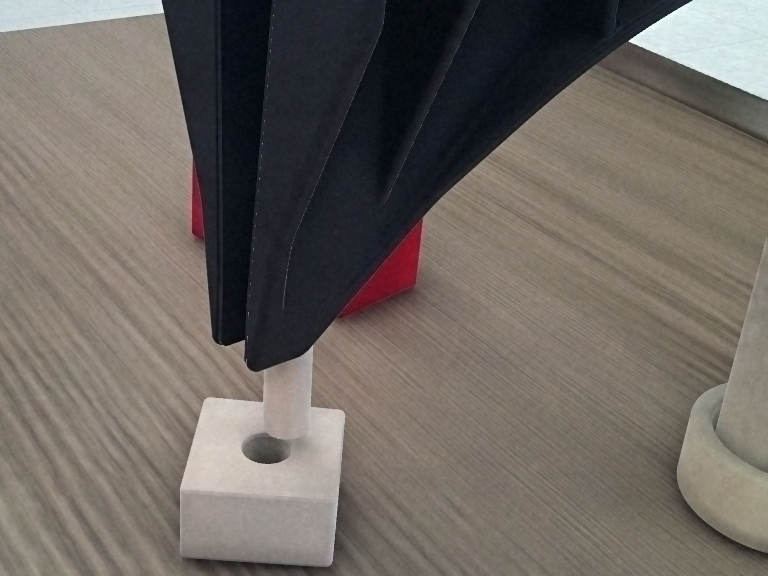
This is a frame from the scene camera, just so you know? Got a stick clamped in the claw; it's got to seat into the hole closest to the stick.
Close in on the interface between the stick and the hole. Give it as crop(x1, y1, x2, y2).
crop(220, 330, 390, 500)
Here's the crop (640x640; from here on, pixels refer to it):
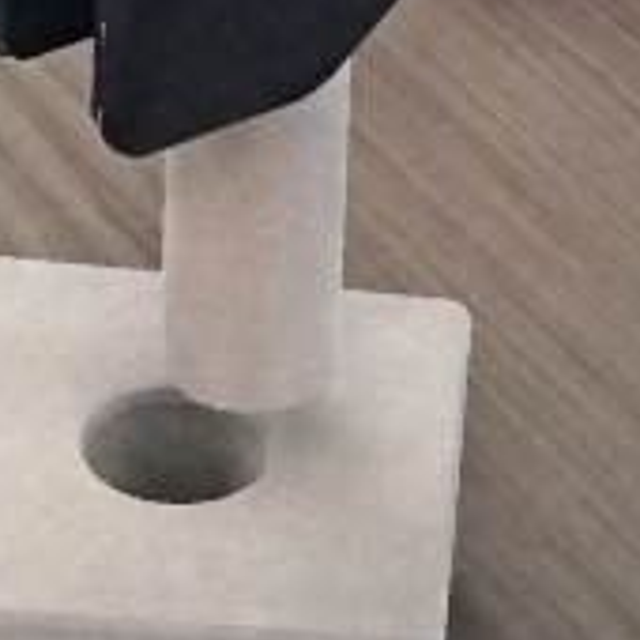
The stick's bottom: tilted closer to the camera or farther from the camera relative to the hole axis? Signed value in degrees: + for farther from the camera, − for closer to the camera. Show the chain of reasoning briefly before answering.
Bottom at (250, 363)
10 mm back along its center line: (254, 202)
If it were straight, that would be at (258, 200)
The difference has a component of 2.2 px closer to the camera
At about 11.17 px/mm, that's 2.2 / 11.17 = 0.2 mm
Its upper end leans asin(0.2 / 10) = 1° that way, so its bottom points farther from the camera
Answer: 1
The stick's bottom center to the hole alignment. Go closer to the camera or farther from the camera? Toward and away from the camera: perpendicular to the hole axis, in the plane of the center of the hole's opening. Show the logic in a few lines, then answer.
Bottom at (250, 363), hole at (177, 439)
Gap along the axis ≈ 3.5 mm
Pushed straight in, it lands at (247, 419)
Its miss has a component of 23.5 px farther from the camera
Scale that way ≈ 11.75 px/mm
Offset = 23.5 / 11.75 = 2.0 mm
Answer: Closer
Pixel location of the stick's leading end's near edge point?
(248, 417)
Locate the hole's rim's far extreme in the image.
(181, 384)
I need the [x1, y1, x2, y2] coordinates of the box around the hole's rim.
[83, 384, 270, 497]
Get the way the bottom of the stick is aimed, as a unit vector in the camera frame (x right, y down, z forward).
[-0.06, 0.86, 0.50]
